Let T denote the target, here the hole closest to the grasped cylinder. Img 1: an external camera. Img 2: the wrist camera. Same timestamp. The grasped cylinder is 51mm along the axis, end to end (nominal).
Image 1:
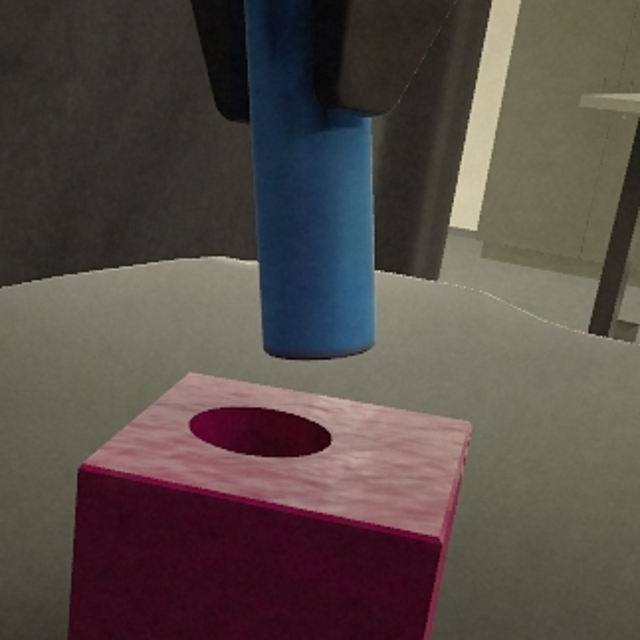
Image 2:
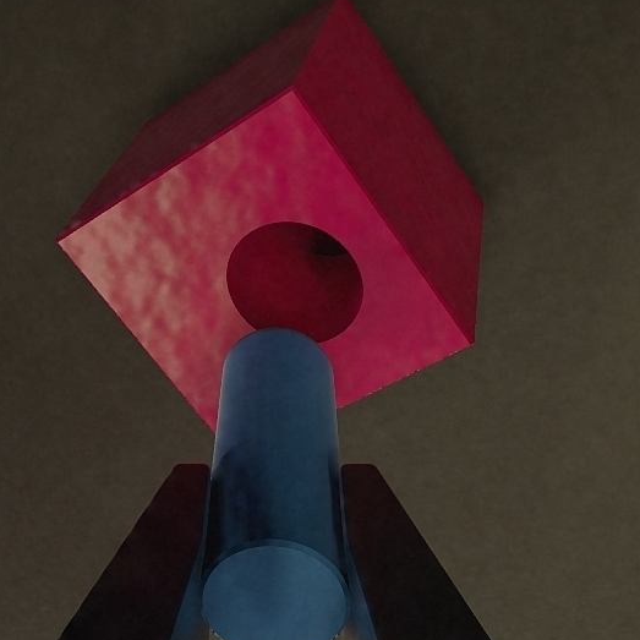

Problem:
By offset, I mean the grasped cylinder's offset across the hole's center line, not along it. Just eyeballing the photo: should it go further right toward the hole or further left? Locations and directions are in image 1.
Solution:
It should go further left.
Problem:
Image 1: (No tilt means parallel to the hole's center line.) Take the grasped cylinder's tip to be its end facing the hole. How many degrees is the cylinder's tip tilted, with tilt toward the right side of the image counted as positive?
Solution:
10.0°
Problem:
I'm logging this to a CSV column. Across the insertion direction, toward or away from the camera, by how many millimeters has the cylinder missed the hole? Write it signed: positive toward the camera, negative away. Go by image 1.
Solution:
-6.0
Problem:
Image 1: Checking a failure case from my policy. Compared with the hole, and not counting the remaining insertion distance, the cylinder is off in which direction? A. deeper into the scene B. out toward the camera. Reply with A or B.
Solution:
A
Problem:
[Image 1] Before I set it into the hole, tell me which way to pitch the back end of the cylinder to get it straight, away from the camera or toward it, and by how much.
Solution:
Toward the camera by 3.7°
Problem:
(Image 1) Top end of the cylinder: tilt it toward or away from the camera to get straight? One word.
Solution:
toward
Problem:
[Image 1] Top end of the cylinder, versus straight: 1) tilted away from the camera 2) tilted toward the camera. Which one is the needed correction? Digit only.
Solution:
2
